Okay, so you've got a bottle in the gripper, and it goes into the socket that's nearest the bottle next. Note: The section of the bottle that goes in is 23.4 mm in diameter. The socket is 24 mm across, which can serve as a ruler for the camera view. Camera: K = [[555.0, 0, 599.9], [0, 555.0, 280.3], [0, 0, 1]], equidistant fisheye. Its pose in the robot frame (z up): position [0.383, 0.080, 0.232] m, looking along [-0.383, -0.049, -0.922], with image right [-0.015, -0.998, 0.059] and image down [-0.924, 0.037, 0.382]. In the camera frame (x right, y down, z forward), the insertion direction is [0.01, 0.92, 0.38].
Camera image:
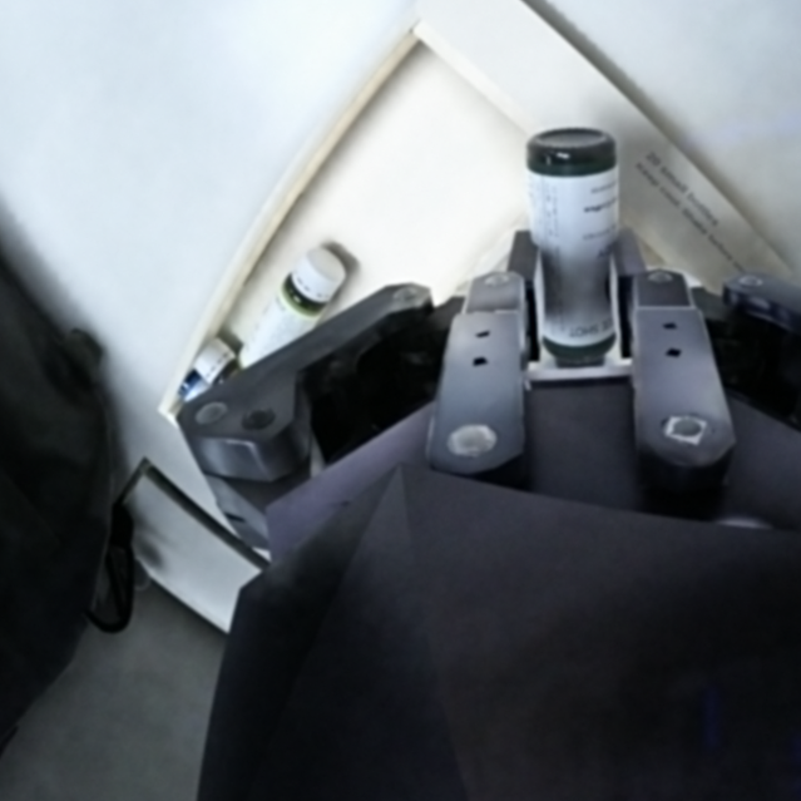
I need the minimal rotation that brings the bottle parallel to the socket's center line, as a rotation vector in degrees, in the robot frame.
[0, 7, 0]

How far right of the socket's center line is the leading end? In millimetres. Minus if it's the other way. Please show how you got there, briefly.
Leading end at (580, 359), socket at (579, 369)
Gap along the axis ≈ 4.6 mm
Pushed straight in, it lands at (580, 371)
Its miss has a component of 0.9 px right
Scale that way ≈ 3.15 px/mm
Offset = 0.9 / 3.15 = 0.3 mm
=> 0.3

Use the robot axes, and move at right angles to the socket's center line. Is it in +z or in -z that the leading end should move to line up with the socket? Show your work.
Move right ≈ -0.3 mm, along [0.00, -1.00, 0.01]
Move away from the camera ≈ 1.5 mm, along [0.00, -0.01, -1.00]
z: -0.3 × 0.01 + 1.5 × -1.0 = -1.5 mm
=> -z

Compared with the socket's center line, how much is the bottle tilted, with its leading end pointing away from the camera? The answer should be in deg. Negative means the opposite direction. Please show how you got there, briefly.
If it were straight, the bottle would be seen about 59° from end-on
It's seen about 52° from end-on
Its tail end leans 59 - 52 = 7° towards the camera, so its leading end points away from the camera
=> 7

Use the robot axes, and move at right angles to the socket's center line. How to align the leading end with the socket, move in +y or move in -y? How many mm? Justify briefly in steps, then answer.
Move right ≈ -0.3 mm, along [0.00, -1.00, 0.01]
Move away from the camera ≈ 1.5 mm, along [0.00, -0.01, -1.00]
y: -0.3 × -1.0 + 1.5 × -0.01 = 0.3 mm
=> +y, 0.3 mm
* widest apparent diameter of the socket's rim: 75 px
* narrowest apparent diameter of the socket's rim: 39 px
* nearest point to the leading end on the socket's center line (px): (579, 356)
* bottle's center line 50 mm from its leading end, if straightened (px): (574, 202)
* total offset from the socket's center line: 1.5 mm
